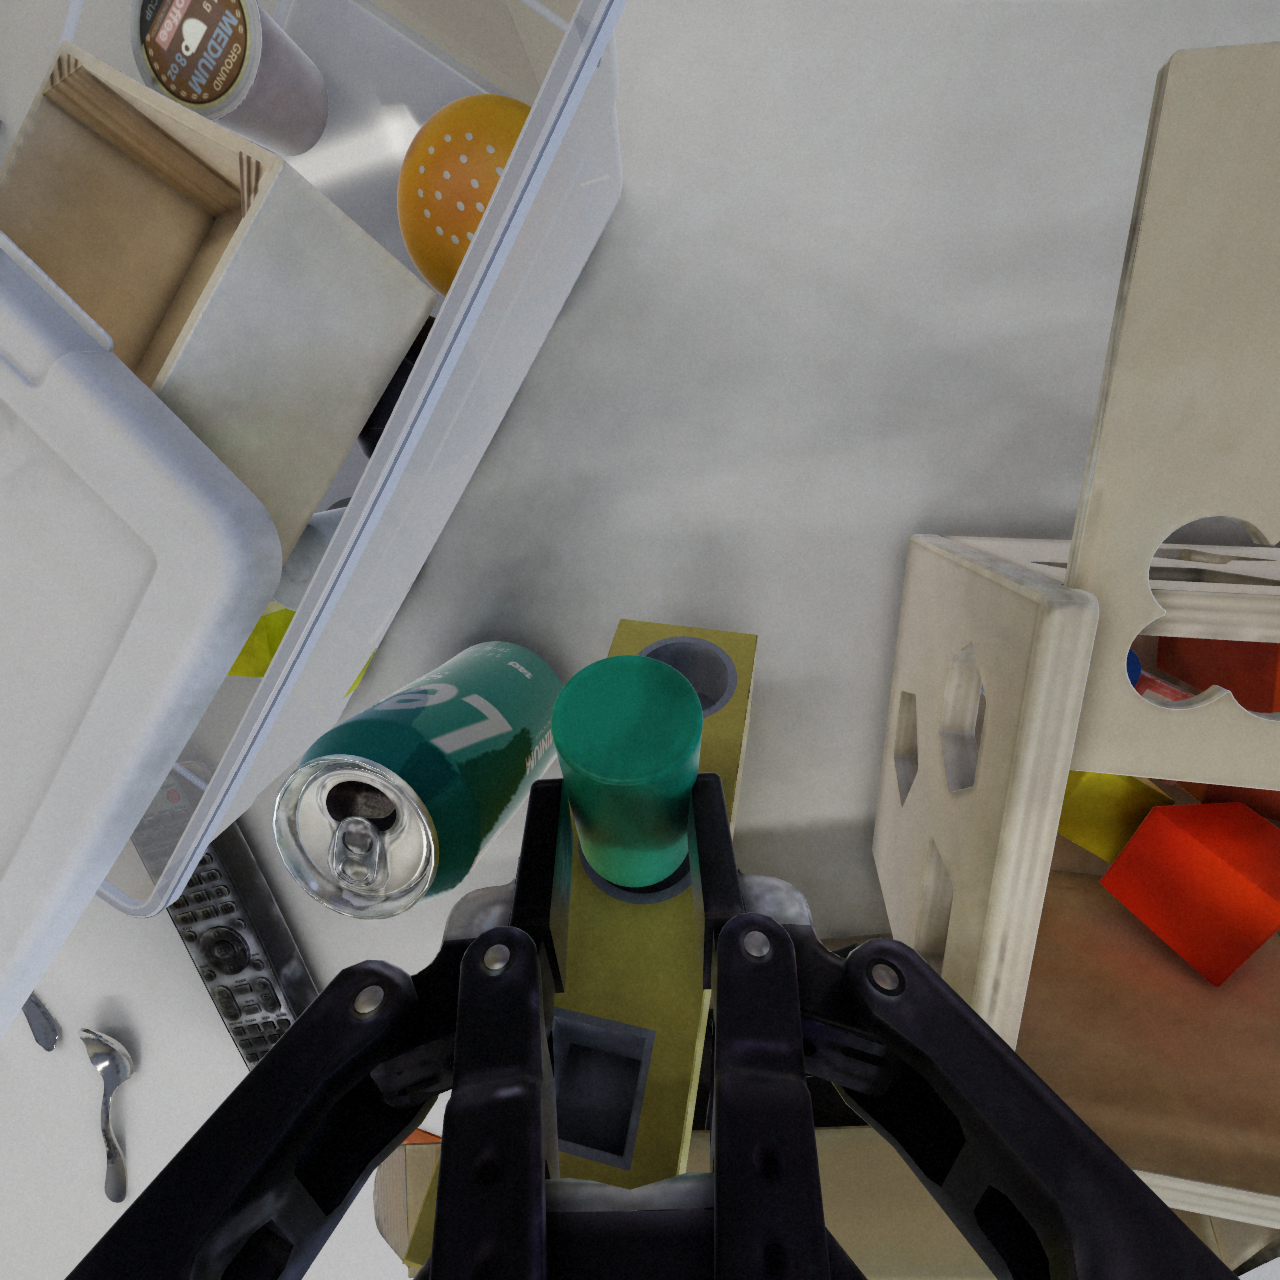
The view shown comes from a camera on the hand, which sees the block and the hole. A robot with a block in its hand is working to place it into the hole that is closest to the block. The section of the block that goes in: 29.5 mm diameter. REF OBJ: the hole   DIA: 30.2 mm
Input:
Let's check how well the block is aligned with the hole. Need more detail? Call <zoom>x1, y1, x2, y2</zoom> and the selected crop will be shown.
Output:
<zoom>480, 650, 800, 970</zoom>
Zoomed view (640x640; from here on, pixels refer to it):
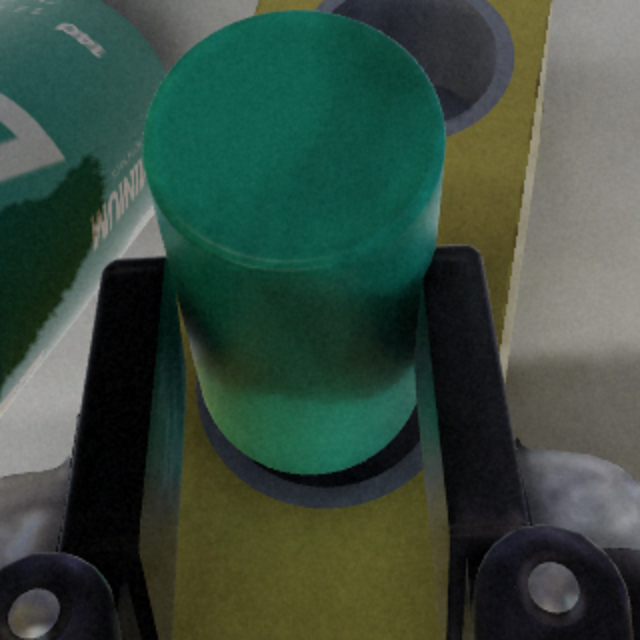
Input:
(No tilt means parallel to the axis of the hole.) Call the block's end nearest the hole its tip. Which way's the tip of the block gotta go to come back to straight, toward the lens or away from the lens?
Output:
Toward
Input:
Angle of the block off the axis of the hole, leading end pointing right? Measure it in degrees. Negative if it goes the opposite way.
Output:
-1
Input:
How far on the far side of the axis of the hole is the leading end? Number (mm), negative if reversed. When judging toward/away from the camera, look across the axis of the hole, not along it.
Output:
-0.4
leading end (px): (311, 363)
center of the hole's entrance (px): (328, 375)
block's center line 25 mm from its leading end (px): (304, 282)
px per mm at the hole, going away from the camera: 6.9
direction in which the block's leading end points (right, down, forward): [0.03, 0.61, 0.79]
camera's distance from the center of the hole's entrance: 18.8 cm
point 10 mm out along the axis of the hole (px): (323, 340)
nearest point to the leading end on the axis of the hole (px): (325, 358)
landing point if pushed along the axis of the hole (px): (314, 380)
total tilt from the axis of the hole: 5°
